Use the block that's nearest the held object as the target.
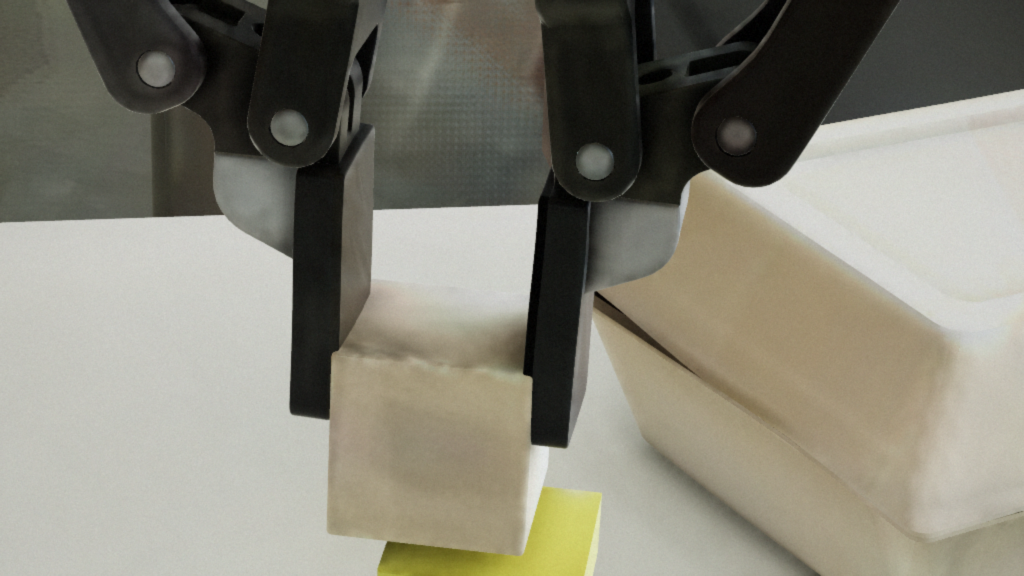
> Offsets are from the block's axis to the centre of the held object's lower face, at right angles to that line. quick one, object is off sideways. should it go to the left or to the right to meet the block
to the right
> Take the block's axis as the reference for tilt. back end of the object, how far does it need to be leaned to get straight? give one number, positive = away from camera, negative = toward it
-3°
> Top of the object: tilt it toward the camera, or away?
Toward
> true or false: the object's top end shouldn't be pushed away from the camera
true
